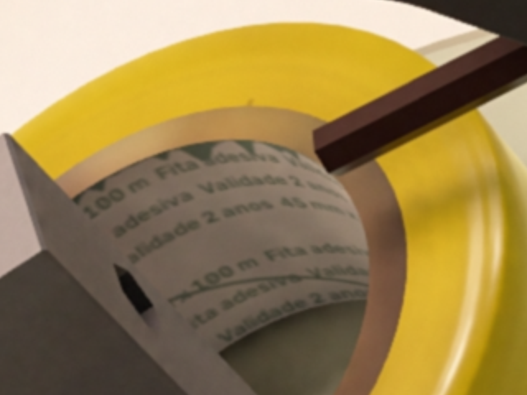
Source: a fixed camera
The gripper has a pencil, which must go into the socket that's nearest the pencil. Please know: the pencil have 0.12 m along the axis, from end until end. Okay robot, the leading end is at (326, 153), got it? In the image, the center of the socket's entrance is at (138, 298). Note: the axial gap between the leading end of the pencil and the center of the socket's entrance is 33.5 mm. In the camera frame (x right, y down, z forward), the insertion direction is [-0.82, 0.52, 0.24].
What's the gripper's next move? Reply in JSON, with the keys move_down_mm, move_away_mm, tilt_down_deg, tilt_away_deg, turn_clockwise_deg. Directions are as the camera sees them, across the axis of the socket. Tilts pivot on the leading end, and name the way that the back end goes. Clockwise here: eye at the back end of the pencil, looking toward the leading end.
{"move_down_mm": 2.9, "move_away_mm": -0.5, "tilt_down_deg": -5, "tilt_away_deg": 13, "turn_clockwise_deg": 0}
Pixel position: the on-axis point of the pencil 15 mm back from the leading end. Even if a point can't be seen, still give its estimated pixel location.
(416, 108)
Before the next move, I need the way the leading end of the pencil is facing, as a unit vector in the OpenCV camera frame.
[-0.80, 0.40, 0.45]
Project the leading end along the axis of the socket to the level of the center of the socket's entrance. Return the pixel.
(127, 280)
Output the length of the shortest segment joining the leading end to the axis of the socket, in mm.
2.9
